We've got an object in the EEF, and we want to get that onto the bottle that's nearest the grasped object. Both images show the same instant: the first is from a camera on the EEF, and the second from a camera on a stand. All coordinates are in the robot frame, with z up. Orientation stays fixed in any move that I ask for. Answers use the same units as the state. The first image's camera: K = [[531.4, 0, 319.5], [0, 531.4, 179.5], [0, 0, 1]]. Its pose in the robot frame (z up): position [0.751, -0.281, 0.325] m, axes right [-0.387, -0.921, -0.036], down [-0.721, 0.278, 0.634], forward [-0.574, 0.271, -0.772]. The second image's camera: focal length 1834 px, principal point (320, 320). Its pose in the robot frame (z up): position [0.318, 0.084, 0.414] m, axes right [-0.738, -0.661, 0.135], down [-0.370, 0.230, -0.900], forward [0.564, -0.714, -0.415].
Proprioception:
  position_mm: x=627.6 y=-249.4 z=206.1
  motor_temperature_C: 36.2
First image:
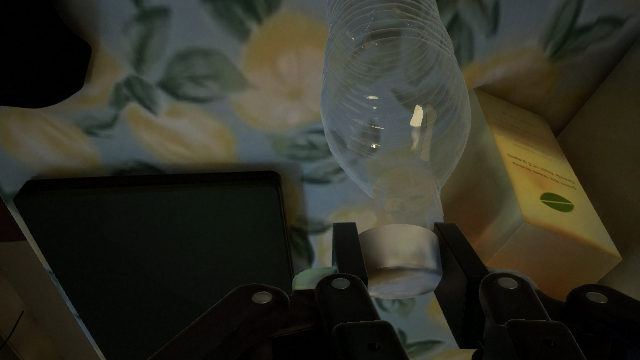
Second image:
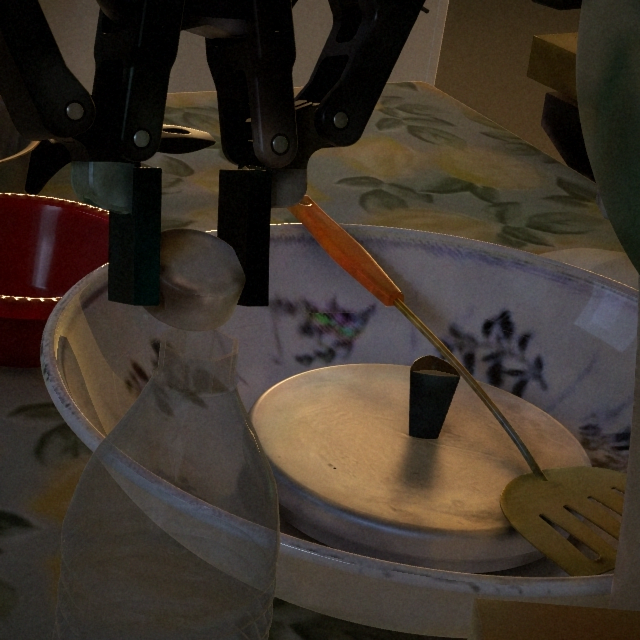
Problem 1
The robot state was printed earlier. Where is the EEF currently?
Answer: x=627.6 y=-249.4 z=206.1
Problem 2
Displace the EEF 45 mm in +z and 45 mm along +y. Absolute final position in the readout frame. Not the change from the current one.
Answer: x=627.6 y=-204.4 z=251.1
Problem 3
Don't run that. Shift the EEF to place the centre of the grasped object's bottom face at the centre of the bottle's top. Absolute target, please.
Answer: x=624.8 y=-254.8 z=192.3
